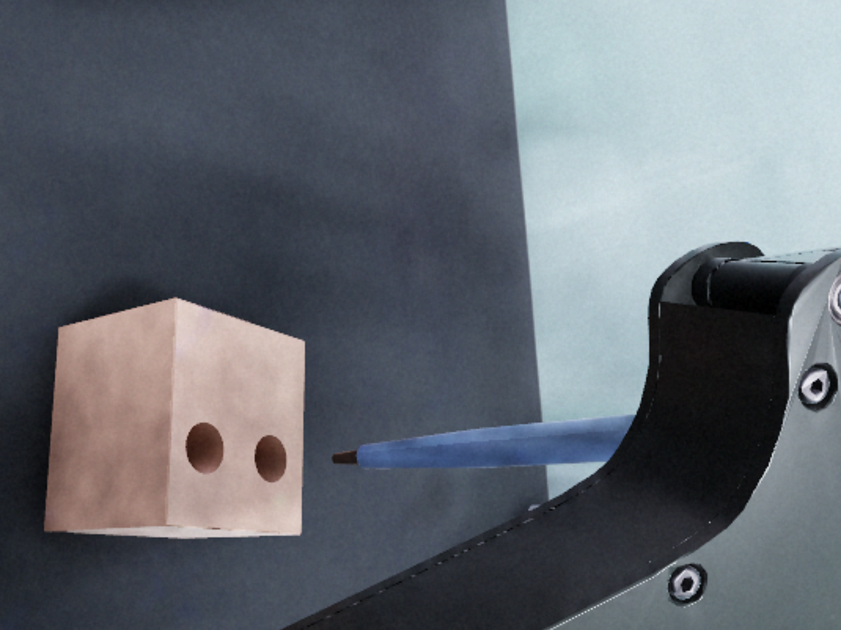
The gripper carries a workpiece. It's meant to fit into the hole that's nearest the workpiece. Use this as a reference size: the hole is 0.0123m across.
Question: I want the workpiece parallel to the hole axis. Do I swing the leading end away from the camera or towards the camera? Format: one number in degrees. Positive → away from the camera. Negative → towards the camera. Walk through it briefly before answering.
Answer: If it were straight, the workpiece would be seen about 52° from end-on
It's seen about 52° from end-on
Its back end leans 52 - 52 = 0°
=> 0

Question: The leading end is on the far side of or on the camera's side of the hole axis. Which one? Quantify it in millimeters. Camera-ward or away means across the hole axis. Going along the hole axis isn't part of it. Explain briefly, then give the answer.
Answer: Leading end at [335, 458], hole at [271, 458]
Gap along the axis ≈ 18.9 mm
Pushed straight in, it lands at [277, 464]
Its miss has a component of 6.2 px away from the camera
Scale that way ≈ 2.6 px/mm
Offset = 6.2 / 2.6 = 2.4 mm
=> Far side, 2.4 mm

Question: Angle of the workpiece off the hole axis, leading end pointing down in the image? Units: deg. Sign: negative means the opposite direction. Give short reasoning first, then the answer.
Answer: Leading end at [335, 458]
50 mm back along its center line: [517, 445]
If it were straight, that would be at [518, 442]
The difference has a component of 3.2 px down in the image
At about 4.66 px/mm, that's 3.2 / 4.66 = 0.7 mm
Its back end leans asin(0.7 / 50) = 1° that way, so its leading end points up in the image
=> -1

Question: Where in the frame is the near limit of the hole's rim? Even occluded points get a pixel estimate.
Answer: [254, 460]

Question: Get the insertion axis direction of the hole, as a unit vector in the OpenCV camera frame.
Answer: [-0.82, 0.10, 0.57]
